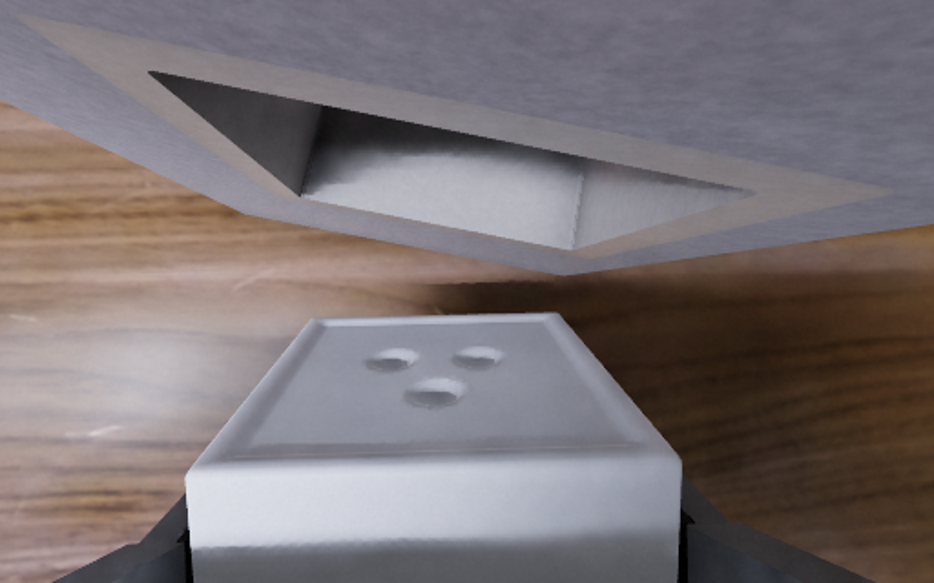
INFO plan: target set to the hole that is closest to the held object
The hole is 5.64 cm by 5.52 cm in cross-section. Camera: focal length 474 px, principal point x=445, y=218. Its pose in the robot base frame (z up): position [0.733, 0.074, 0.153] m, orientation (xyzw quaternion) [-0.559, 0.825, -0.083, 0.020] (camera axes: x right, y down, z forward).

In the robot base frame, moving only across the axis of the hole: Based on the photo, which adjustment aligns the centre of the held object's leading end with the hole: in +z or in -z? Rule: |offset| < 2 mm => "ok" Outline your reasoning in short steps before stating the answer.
Move right ≈ -3.7 mm, along [-0.54, -0.84, 0.04]
Move away from the camera ≈ -8.9 mm, along [-0.02, -0.03, -1.00]
z: -3.7 × 0.04 + -8.9 × -1.0 = 8.8 mm
Answer: +z
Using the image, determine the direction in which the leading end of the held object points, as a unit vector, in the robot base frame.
[0.91, -0.33, 0.27]
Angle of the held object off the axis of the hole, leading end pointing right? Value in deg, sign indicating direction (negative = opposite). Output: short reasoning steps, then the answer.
Leading end at x=435, y=364
30 mm back along its center line: x=439, y=540
If it were straight, that would be at x=396, y=574
The difference has a component of 39.2 px right
At about 6.49 px/mm, that's 39.2 / 6.49 = 6.0 mm
Its back end leans asin(6.0 / 30) = 12° that way, so its leading end points left
Answer: -12
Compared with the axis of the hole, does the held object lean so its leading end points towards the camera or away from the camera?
towards
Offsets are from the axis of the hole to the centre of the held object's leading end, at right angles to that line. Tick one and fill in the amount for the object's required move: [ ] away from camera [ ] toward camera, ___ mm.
Toward camera, 8.9 mm
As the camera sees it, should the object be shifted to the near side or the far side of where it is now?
the near side
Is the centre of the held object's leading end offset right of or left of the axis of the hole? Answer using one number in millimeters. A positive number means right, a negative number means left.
3.7
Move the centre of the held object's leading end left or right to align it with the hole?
left
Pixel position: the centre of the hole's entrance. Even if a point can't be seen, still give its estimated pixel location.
x=442, y=196
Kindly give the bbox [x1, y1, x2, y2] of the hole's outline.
[142, 68, 764, 250]
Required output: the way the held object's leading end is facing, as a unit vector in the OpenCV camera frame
[-0.02, -0.99, -0.11]
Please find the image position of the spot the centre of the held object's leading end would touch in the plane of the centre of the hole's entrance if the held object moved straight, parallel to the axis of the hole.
x=463, y=211
